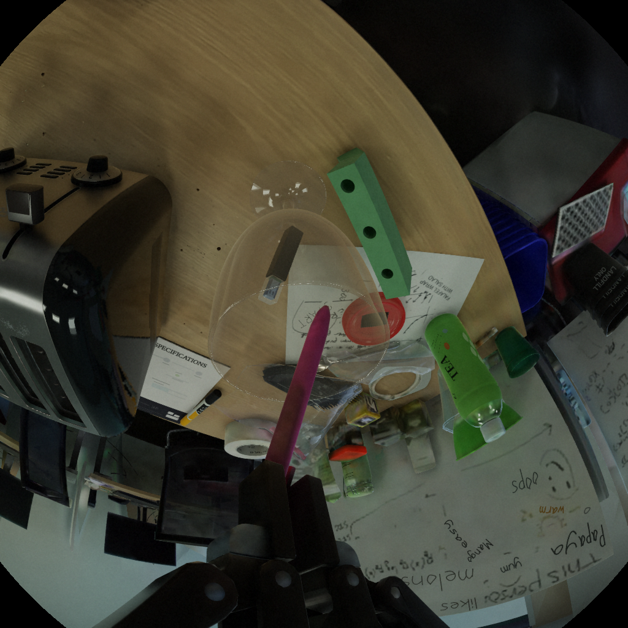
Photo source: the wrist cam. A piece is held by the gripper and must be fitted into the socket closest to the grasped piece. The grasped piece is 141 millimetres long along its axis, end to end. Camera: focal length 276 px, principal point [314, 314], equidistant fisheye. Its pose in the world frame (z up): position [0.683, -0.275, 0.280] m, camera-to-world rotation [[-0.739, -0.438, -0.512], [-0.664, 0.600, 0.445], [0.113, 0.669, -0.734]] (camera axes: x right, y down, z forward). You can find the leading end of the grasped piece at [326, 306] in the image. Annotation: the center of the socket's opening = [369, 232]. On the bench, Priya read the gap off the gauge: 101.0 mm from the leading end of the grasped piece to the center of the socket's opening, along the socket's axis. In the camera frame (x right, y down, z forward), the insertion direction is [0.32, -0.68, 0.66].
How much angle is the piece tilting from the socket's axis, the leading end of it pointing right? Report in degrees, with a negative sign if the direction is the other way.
-4.6

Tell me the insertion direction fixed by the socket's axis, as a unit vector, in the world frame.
[-0.28, -0.32, -0.91]

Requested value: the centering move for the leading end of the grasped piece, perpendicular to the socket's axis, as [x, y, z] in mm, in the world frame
[-8.3, -1.9, 3.2]

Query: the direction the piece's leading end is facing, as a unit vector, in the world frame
[-0.19, -0.32, -0.93]

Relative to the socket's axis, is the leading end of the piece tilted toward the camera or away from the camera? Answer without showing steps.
toward

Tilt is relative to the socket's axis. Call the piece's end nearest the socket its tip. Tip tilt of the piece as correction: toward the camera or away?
As correction, the tip should be tilted 2.0° away from the camera.

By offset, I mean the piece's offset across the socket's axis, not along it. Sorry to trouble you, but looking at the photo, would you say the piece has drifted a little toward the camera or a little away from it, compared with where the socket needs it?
toward

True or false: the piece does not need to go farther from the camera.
False

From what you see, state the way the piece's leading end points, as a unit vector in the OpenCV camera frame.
[0.25, -0.73, 0.64]

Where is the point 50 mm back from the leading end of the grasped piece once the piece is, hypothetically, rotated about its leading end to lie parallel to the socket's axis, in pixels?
[294, 380]

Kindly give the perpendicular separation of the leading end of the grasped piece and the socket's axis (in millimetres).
9.1 mm
